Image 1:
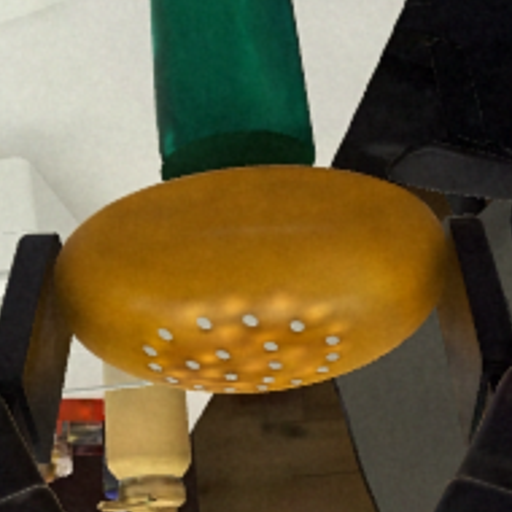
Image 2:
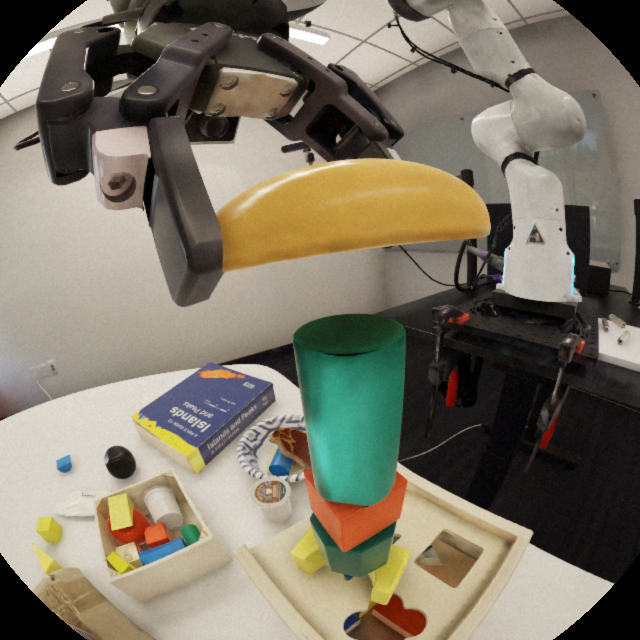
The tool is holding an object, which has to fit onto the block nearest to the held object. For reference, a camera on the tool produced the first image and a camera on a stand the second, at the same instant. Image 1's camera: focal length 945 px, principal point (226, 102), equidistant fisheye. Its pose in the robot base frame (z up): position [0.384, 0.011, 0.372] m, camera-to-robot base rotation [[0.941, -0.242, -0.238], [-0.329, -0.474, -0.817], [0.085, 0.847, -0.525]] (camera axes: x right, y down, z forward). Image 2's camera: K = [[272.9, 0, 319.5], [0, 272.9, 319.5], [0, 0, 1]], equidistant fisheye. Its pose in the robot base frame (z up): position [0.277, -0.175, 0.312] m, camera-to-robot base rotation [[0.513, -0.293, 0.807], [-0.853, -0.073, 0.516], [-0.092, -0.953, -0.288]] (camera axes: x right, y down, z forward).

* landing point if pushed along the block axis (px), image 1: (240, 169)
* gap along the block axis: 20 mm
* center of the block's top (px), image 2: (349, 328)
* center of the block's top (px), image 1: (238, 170)
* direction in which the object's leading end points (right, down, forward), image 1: [-0.07, -0.80, 0.60]
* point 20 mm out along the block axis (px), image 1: (248, 266)
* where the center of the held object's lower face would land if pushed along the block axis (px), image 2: (349, 327)
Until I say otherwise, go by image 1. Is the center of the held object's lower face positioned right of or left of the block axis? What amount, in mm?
0 mm
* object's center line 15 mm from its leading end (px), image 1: (257, 342)
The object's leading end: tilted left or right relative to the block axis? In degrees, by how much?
right, 0.3 degrees
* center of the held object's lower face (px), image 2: (344, 252)
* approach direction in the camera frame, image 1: [-0.09, -0.85, 0.53]
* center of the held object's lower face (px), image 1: (250, 266)
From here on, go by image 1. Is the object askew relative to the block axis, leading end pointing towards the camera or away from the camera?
away
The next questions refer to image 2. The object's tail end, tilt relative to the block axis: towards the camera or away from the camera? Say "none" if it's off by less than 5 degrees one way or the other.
none
